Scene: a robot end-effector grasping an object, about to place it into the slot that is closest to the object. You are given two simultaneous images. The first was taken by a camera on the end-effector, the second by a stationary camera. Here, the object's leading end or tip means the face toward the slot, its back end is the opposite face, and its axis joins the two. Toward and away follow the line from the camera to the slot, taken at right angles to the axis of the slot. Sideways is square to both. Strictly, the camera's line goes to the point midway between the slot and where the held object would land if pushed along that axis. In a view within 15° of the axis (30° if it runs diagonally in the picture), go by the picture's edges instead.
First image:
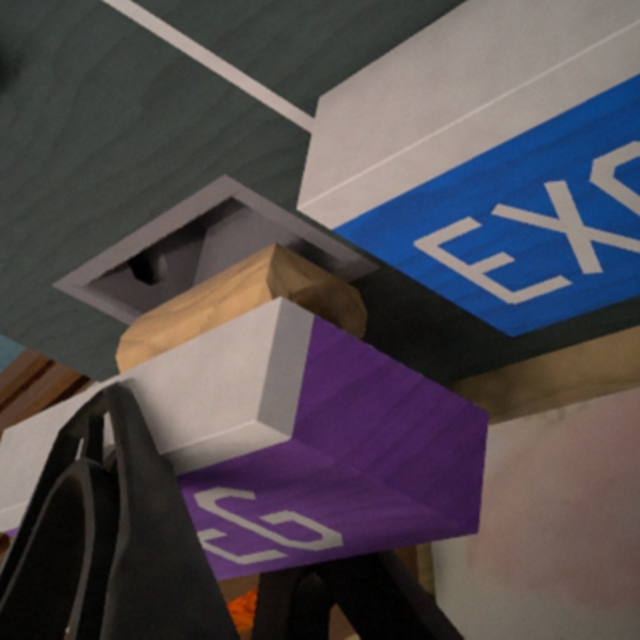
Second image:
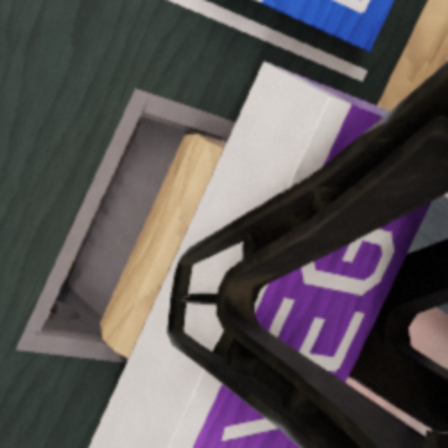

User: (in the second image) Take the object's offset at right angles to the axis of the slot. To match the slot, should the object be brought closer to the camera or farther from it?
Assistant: Closer

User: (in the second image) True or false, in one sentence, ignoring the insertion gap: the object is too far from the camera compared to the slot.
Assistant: True, it is too far from the camera.

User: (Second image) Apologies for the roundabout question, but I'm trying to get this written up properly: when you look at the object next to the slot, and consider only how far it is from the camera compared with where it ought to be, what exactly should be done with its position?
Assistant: Move it closer to the camera

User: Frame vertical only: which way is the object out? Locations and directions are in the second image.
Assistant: Toward the top

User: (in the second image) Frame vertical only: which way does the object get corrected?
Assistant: Toward the bottom
